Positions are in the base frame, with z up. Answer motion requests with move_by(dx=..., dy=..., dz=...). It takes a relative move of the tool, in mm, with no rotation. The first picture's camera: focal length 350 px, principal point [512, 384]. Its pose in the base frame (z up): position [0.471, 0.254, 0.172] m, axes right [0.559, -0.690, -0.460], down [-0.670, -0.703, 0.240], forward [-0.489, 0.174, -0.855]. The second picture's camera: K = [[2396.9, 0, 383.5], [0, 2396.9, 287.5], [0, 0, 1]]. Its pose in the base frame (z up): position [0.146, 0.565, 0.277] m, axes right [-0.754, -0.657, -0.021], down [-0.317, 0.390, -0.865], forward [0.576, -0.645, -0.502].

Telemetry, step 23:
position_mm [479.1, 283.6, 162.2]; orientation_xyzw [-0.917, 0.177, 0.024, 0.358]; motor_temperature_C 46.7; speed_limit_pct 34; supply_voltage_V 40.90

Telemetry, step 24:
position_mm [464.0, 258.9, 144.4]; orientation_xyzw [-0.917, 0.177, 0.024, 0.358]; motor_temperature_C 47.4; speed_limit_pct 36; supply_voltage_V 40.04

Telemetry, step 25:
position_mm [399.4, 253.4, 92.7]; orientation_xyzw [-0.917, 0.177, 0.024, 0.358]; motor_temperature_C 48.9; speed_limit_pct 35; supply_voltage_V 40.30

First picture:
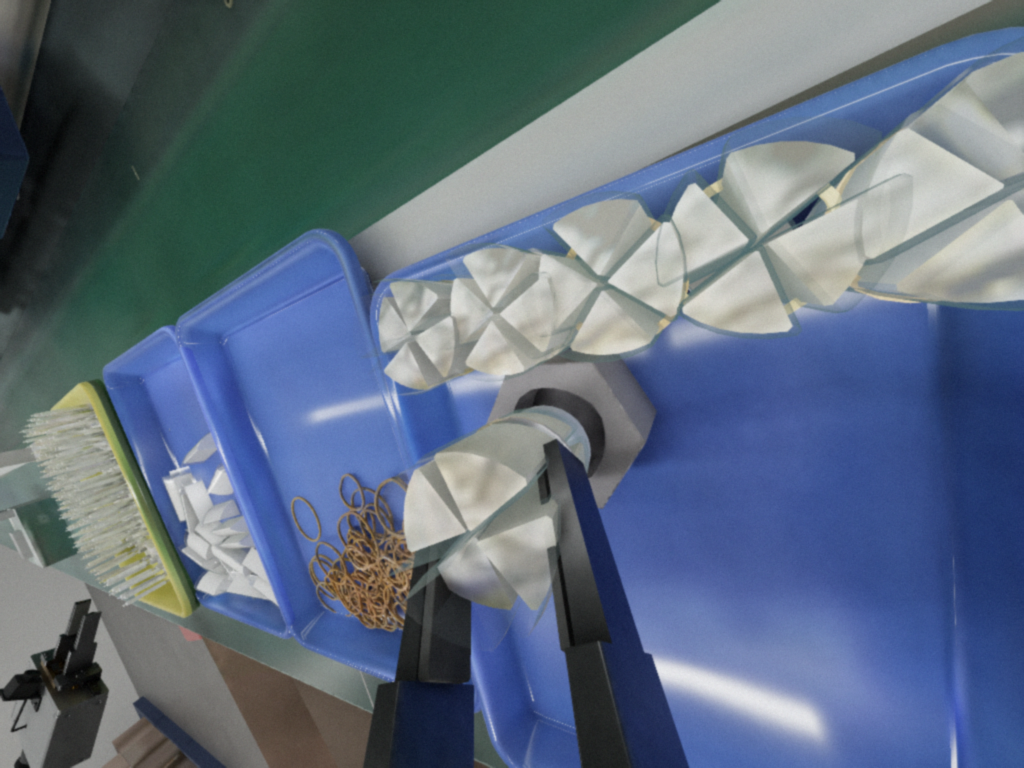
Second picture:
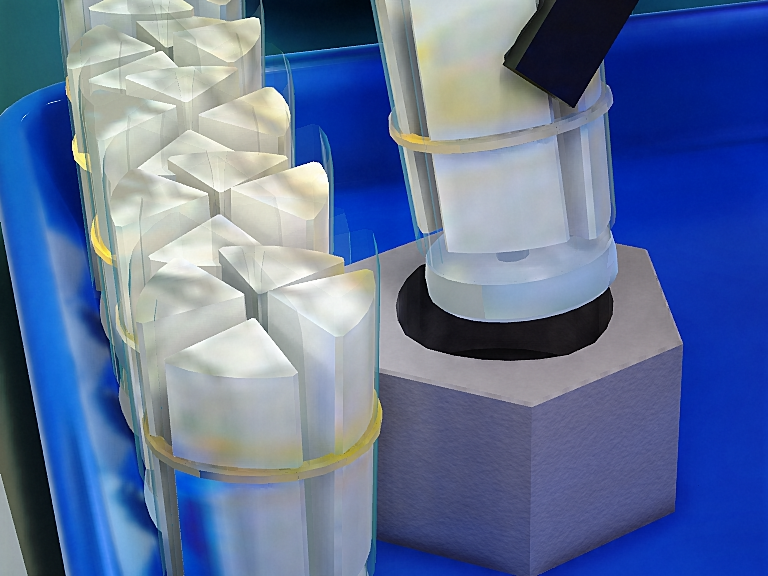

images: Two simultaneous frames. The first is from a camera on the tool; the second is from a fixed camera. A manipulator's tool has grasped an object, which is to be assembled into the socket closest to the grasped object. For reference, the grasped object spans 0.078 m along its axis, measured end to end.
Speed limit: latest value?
35%
